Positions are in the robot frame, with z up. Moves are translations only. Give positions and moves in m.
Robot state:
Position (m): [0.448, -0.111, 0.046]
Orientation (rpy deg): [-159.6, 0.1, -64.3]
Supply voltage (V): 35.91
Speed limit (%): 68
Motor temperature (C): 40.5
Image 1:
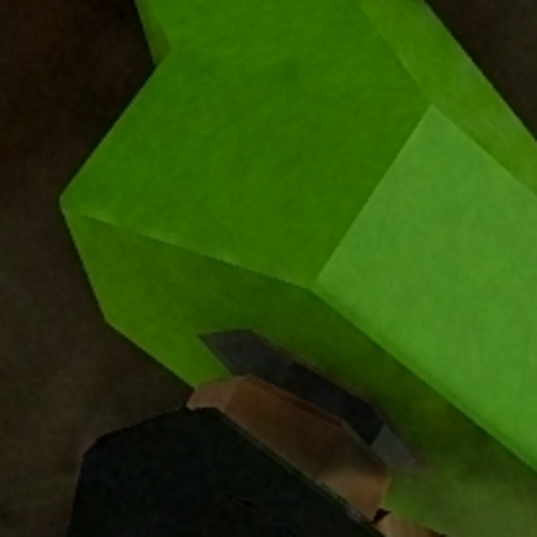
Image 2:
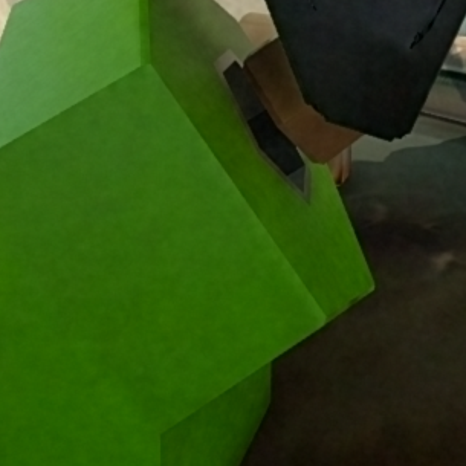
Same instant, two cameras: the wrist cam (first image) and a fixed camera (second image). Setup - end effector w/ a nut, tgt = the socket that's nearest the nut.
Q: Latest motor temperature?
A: 40.5 C
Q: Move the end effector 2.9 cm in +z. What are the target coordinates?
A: [0.448, -0.111, 0.075]
